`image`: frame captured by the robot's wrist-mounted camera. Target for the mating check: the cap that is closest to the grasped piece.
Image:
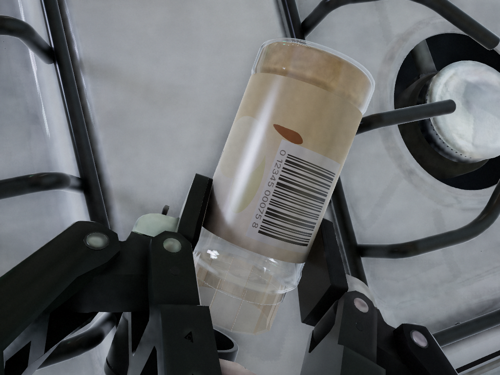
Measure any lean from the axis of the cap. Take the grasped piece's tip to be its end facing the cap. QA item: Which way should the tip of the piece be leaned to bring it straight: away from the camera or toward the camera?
The tip should be leaned 13.4° toward the camera.

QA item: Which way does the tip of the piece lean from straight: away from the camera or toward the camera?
The tip leans 13.4° away from the camera.

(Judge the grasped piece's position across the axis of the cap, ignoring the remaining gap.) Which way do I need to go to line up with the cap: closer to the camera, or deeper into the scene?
Closer to the camera.

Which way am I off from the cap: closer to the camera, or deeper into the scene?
Deeper into the scene.

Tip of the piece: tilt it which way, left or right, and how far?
2.7° to the right

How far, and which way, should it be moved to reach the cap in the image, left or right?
13.1 mm left

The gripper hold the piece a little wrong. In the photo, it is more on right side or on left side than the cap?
Right side

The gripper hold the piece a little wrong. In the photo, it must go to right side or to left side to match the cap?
Left side
